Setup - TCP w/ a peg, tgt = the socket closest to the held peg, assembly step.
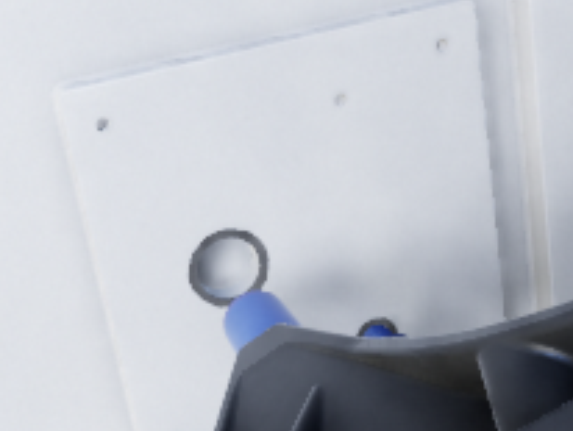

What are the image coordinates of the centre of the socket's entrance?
[228, 269]
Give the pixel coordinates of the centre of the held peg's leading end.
[255, 321]
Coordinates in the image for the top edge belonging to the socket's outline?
[229, 237]
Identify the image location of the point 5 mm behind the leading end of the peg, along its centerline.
[260, 329]
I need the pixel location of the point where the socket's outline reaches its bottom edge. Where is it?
[228, 299]
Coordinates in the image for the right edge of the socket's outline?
[260, 267]
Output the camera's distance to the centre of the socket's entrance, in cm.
21.3 cm
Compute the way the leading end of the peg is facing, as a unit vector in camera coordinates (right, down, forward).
[-0.17, -0.23, 0.96]
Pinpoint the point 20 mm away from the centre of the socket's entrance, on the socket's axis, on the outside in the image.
[249, 295]
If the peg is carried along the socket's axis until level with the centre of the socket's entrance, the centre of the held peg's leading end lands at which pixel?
[232, 290]
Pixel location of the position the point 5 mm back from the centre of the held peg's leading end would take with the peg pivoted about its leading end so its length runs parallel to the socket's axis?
[261, 329]
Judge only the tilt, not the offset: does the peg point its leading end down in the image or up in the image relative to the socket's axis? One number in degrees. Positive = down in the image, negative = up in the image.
0.5
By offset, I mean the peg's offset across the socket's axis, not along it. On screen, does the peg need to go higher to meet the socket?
Yes
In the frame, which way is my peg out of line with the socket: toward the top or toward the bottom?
bottom
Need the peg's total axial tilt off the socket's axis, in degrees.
0.8
